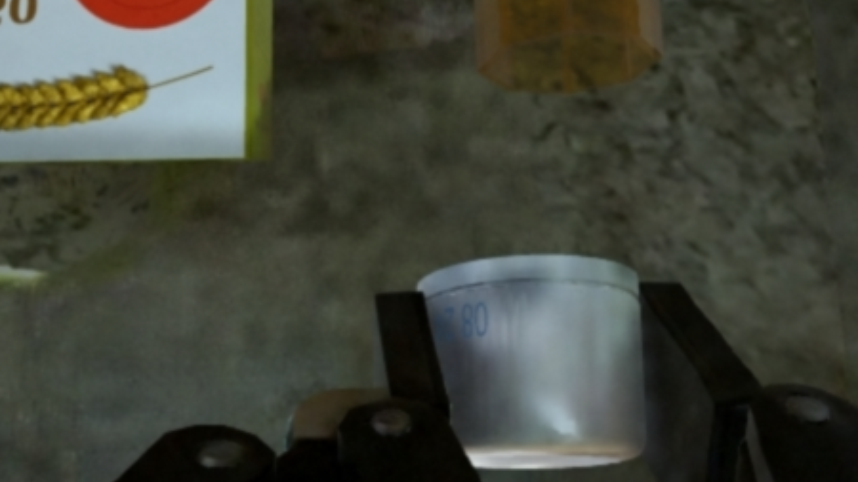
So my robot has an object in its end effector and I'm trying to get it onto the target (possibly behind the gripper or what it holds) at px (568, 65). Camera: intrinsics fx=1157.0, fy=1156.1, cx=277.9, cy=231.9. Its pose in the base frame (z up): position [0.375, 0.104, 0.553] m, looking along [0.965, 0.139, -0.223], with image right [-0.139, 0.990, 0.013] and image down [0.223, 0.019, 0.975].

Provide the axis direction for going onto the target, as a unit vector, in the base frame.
[0.00, 0.00, -1.00]
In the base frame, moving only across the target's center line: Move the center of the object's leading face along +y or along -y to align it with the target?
+y
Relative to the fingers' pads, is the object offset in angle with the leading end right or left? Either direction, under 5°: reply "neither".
neither
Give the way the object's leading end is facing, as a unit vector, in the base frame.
[0.08, 0.04, -1.00]
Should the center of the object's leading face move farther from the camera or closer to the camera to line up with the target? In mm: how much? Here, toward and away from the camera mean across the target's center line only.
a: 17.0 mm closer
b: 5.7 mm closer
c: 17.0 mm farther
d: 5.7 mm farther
b
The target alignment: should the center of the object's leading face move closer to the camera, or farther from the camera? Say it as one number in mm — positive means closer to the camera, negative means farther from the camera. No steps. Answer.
5.7
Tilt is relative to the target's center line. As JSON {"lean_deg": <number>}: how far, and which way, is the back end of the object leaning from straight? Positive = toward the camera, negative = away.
{"lean_deg": 5}
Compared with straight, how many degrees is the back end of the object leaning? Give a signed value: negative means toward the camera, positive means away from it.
-5°
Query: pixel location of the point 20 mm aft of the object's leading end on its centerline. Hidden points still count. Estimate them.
x=532, y=425
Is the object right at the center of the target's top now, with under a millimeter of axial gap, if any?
no
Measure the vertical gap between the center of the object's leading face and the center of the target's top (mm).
30.1 mm
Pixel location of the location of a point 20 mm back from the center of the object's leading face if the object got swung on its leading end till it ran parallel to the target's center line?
x=534, y=426
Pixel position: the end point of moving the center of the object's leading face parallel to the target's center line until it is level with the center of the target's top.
x=513, y=84
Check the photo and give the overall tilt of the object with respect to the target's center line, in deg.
5°
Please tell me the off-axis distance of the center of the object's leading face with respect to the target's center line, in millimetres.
9.8 mm
